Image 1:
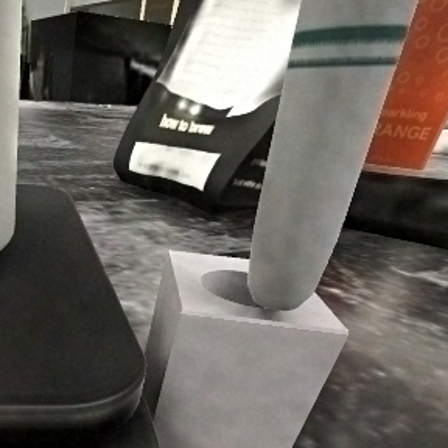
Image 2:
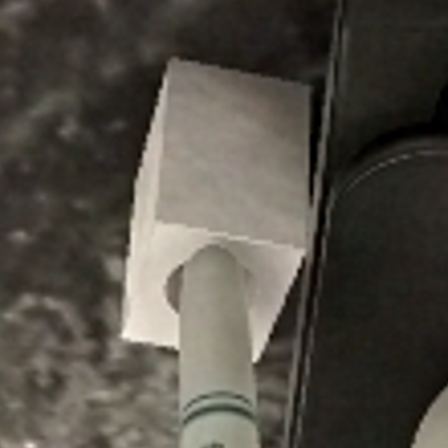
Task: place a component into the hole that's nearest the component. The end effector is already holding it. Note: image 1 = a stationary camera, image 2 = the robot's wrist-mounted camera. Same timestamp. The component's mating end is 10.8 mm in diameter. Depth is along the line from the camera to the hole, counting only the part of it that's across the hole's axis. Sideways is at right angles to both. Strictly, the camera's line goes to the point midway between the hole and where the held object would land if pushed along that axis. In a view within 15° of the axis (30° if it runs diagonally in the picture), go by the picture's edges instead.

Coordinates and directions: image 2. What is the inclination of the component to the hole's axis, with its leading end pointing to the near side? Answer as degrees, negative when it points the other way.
1
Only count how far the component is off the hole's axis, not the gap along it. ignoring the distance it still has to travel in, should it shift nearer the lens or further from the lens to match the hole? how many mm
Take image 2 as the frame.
further from the lens, 8.4 mm
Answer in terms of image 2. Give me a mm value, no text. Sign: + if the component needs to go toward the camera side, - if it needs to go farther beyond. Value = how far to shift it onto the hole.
-8.4
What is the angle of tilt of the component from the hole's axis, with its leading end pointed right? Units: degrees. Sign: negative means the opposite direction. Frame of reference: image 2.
-5
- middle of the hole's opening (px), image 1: (246, 287)
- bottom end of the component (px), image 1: (274, 305)
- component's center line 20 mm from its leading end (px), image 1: (314, 160)
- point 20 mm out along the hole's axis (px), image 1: (289, 157)
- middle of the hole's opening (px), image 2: (211, 290)
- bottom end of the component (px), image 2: (211, 256)
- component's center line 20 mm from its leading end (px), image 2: (216, 361)
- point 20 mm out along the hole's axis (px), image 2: (204, 390)
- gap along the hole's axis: 1.0 mm
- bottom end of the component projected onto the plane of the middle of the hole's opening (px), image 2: (211, 251)
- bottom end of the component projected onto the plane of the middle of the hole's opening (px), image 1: (272, 311)
